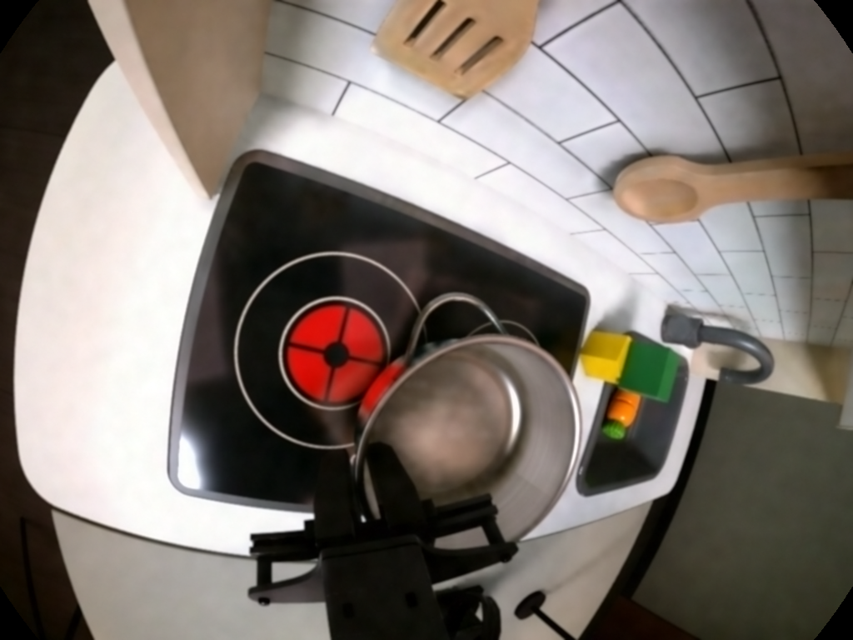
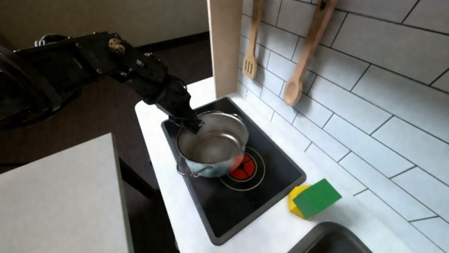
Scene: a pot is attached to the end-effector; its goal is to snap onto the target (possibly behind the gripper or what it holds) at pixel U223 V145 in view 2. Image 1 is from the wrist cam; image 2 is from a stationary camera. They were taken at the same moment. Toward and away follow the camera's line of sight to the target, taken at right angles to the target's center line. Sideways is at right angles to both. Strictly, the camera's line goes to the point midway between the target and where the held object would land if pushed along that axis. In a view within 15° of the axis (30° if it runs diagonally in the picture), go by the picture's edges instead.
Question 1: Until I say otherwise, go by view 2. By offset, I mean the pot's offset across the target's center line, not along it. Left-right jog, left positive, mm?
-16 mm

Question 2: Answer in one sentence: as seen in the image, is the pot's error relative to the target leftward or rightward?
Its error is leftward.

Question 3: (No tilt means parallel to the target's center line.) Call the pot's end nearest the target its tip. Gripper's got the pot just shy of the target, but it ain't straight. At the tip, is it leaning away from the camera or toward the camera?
Toward

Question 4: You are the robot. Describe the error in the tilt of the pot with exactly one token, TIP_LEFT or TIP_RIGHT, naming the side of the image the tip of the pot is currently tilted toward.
TIP_RIGHT

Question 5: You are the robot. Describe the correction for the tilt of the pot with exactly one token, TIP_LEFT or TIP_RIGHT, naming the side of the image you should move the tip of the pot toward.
TIP_LEFT

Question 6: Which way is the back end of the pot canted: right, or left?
It's canted left.

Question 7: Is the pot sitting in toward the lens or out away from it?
in

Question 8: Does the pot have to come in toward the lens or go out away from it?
out
